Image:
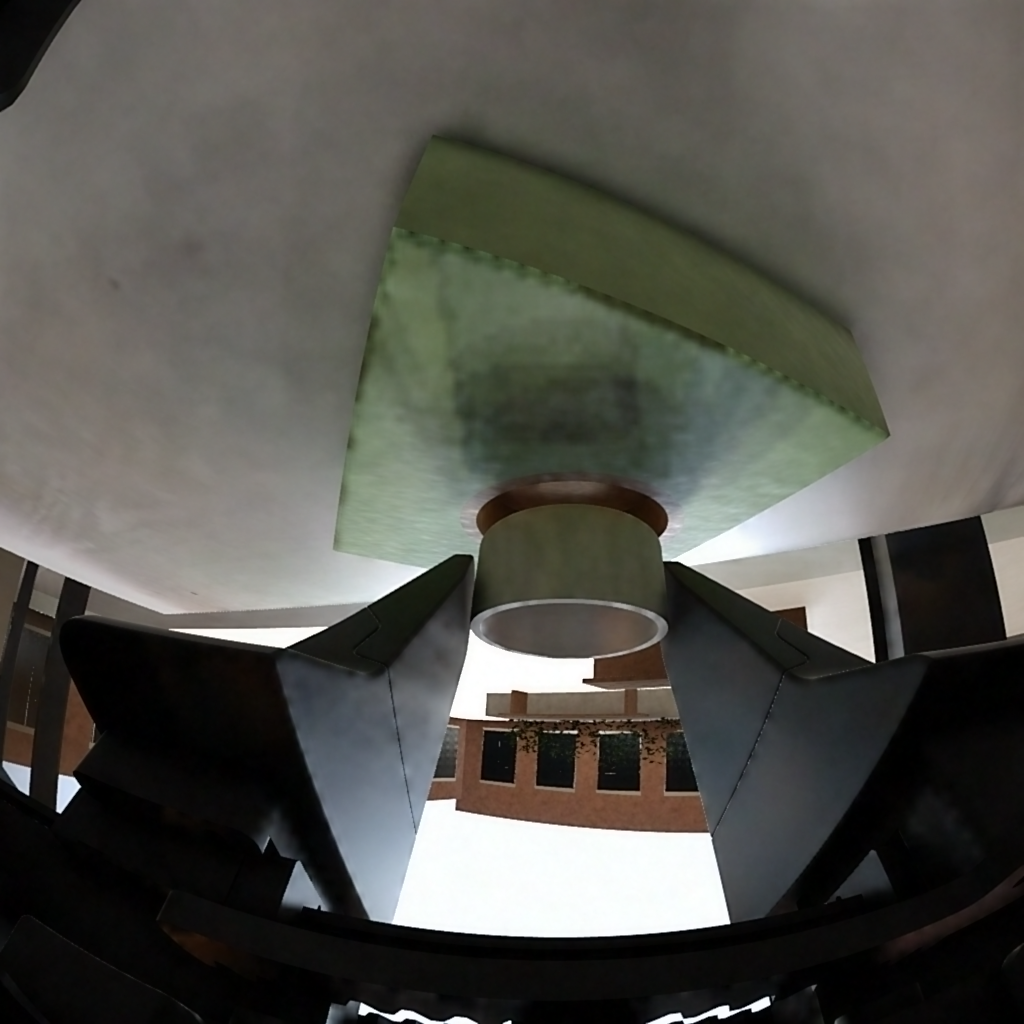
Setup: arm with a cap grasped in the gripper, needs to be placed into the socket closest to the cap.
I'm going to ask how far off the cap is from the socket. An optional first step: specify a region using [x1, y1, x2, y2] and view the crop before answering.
[390, 450, 700, 760]
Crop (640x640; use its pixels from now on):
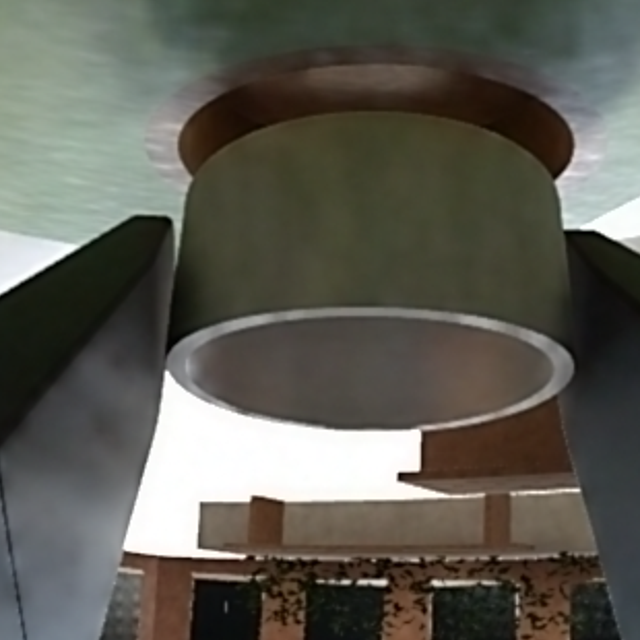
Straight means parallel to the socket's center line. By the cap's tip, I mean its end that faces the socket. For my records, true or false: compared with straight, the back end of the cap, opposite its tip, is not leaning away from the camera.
True
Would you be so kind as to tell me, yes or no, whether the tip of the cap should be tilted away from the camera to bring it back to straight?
No
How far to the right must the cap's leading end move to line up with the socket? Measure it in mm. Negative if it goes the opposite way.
0
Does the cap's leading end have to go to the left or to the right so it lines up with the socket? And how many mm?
0 mm
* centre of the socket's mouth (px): (376, 162)
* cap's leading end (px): (373, 198)
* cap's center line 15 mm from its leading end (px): (370, 338)
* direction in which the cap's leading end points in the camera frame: [0.07, -0.86, 0.50]
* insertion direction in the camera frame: [0.06, -0.90, 0.42]
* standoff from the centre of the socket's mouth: 4 mm
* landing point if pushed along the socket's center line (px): (374, 162)
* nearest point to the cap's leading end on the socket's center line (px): (376, 198)
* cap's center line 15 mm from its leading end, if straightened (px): (370, 342)
